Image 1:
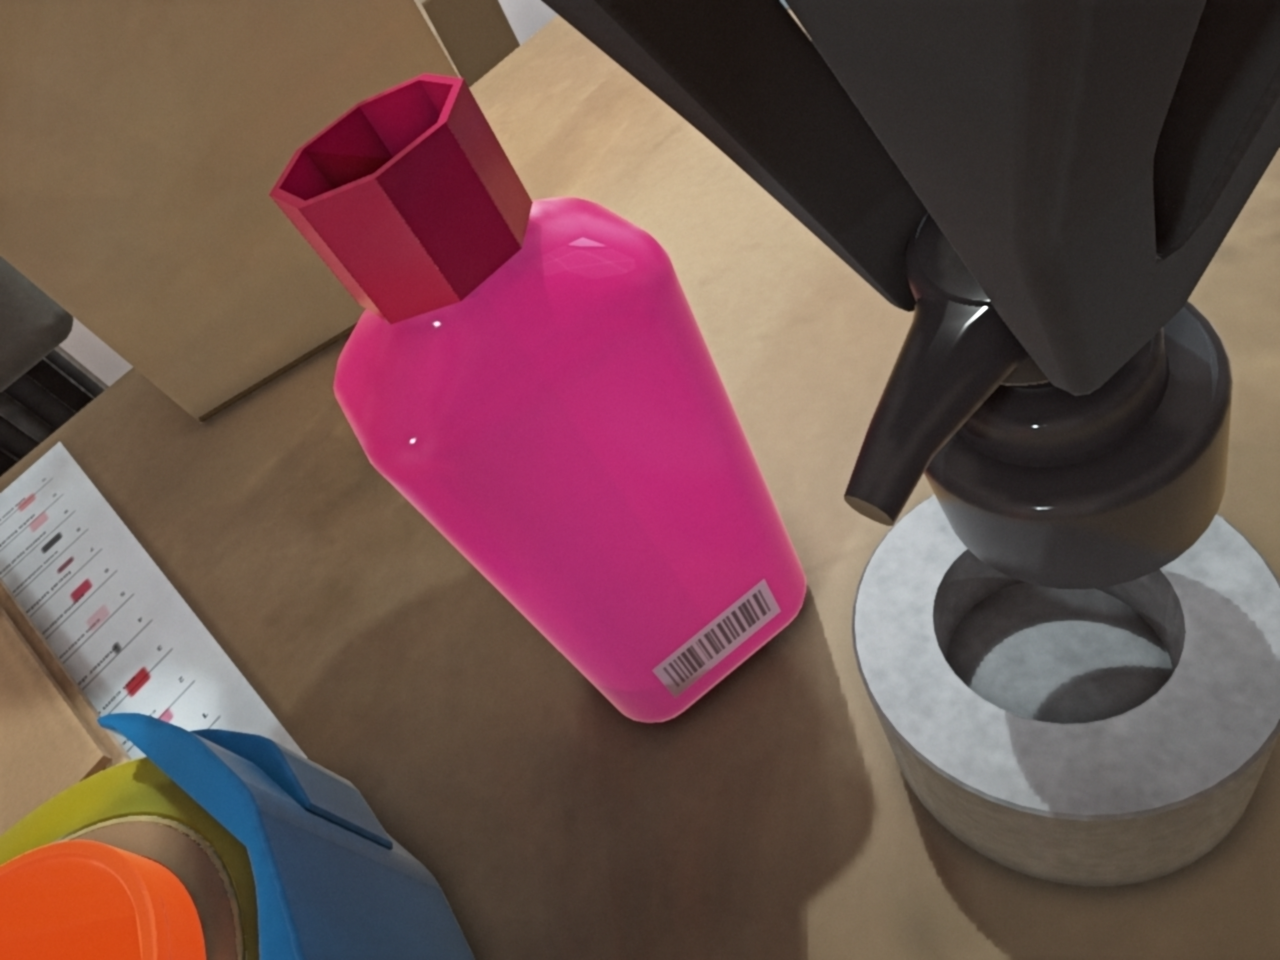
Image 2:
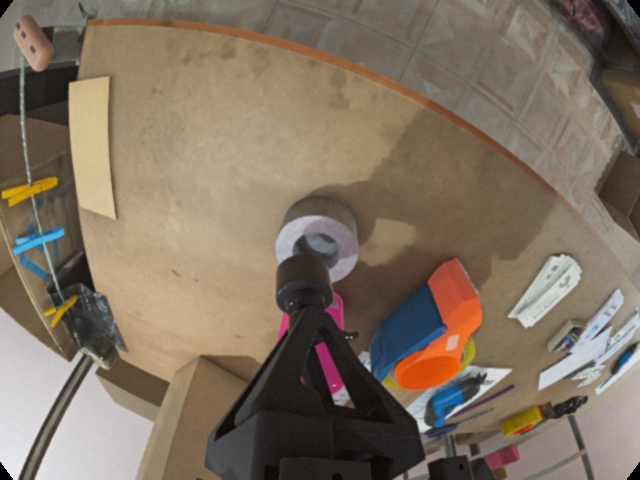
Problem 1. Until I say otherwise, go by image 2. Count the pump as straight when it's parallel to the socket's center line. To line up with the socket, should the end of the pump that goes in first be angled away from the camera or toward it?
away

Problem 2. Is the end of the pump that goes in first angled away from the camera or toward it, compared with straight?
toward

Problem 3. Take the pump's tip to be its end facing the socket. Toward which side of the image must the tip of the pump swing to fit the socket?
Right

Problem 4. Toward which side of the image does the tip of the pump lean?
Left

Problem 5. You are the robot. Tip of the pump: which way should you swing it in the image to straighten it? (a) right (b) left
a

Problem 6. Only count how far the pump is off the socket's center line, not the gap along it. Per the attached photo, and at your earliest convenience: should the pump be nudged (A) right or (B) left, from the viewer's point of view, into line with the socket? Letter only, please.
A

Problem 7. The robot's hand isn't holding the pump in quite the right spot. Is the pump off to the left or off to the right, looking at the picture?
It's off to the left.

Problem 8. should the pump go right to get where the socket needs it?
yes

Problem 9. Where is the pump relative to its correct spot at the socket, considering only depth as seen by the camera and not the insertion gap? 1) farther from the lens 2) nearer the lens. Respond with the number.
2
